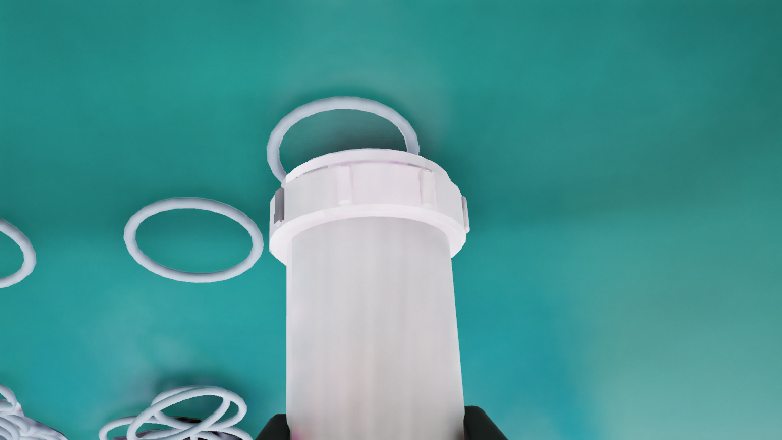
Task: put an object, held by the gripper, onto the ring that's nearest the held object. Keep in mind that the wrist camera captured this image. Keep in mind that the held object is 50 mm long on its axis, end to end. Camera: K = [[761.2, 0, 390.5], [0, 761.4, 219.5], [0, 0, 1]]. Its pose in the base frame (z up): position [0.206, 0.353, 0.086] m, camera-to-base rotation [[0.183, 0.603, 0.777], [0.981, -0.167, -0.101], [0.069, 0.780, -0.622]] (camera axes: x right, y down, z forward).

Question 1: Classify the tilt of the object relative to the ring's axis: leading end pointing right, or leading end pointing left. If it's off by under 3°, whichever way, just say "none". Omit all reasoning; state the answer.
none
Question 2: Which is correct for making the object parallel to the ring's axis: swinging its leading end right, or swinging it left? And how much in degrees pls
Left, 1°
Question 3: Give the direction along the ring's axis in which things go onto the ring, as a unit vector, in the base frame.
[0.00, 0.00, -1.00]
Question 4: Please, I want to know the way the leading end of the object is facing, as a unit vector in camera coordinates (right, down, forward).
[-0.05, -0.92, 0.40]
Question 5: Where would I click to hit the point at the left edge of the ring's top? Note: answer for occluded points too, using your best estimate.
(266, 162)
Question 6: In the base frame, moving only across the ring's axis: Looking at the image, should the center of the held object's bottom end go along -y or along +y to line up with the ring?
-y
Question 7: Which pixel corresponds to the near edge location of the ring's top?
(339, 101)
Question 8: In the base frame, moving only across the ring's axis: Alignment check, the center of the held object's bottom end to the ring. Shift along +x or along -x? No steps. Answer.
-x
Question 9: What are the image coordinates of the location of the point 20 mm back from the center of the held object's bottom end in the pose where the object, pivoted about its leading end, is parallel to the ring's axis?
(372, 293)
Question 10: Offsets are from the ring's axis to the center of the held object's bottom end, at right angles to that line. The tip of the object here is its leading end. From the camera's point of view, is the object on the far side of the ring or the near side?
The far side
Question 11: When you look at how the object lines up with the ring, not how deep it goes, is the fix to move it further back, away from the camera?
No
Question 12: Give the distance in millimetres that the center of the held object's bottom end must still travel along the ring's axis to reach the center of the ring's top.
4.6 mm
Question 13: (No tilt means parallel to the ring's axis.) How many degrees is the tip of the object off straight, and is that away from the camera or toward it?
15°, toward the camera
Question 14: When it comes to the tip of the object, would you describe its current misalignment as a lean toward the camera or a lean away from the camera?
Toward
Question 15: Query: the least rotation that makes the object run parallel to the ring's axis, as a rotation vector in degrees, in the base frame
[-4, -15, 0]
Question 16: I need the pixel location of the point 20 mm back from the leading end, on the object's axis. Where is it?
(371, 309)
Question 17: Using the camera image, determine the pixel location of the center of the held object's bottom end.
(365, 186)
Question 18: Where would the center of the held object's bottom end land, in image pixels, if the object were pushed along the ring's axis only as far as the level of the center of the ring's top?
(364, 165)
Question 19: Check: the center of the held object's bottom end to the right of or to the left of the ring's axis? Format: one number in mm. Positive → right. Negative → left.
3.3
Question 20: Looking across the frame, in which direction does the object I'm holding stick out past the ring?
To the right.
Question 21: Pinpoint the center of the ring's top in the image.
(343, 158)
